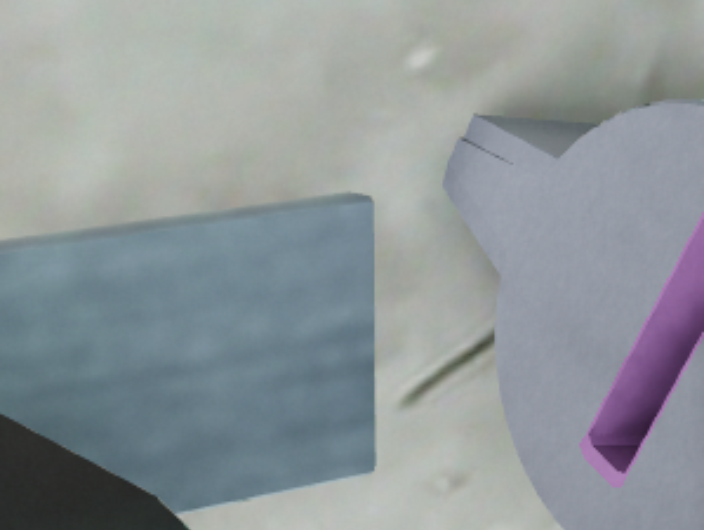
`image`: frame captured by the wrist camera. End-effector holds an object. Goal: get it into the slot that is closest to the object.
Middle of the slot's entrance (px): [664, 345]
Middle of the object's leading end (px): [366, 332]
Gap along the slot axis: 35.3 mm
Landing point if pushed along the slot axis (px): [687, 340]
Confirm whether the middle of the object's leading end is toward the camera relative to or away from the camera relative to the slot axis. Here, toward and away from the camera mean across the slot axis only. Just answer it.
Toward
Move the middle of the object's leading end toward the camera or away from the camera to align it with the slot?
Away
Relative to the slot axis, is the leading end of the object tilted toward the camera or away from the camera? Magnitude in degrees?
Away, 2°
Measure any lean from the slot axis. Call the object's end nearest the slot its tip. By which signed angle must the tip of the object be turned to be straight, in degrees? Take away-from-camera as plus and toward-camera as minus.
-2°
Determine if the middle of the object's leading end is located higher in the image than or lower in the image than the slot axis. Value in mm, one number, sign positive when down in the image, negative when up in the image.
-0.5
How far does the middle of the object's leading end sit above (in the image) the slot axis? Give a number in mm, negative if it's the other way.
0.5
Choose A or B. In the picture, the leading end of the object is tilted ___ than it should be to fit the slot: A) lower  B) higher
B
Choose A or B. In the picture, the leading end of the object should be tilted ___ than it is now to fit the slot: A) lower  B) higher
A
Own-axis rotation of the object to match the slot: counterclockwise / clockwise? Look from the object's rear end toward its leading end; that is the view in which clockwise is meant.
Clockwise
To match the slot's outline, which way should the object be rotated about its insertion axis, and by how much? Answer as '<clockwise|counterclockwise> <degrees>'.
clockwise 25
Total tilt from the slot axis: 9°
